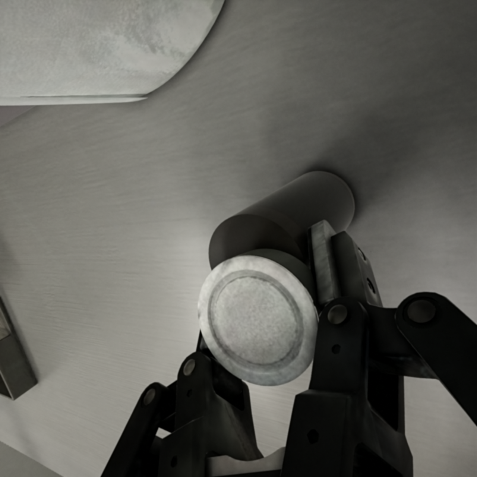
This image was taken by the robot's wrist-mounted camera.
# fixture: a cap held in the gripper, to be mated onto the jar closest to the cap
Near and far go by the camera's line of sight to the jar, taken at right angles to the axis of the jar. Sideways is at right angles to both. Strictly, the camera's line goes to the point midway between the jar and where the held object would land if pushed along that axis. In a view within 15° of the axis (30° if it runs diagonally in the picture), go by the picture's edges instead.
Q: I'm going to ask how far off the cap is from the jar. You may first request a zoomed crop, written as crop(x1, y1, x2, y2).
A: crop(160, 150, 430, 420)
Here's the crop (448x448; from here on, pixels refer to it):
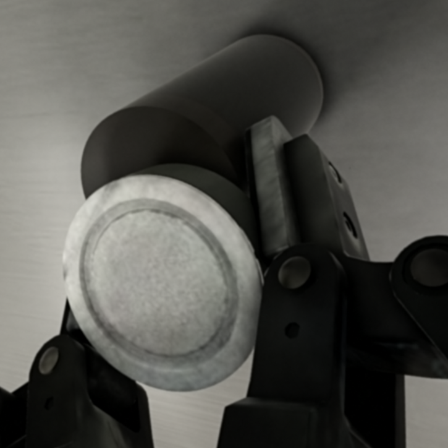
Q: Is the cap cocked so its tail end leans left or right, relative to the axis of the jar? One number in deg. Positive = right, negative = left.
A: -8
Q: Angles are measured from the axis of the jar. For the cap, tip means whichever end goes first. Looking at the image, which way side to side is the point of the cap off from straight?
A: Right
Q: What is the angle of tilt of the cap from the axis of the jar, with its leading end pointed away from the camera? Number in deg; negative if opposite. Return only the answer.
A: 10
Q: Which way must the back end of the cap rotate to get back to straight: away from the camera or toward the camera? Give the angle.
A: Away from the camera, 10°
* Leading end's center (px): (181,262)
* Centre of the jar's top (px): (156,192)
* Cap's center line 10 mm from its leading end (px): (160,279)
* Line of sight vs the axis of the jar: 37°
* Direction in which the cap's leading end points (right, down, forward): [0.48, -0.13, 0.87]
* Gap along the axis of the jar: 12.6 mm
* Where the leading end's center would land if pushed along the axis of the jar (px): (204,233)
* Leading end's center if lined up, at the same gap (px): (129,217)
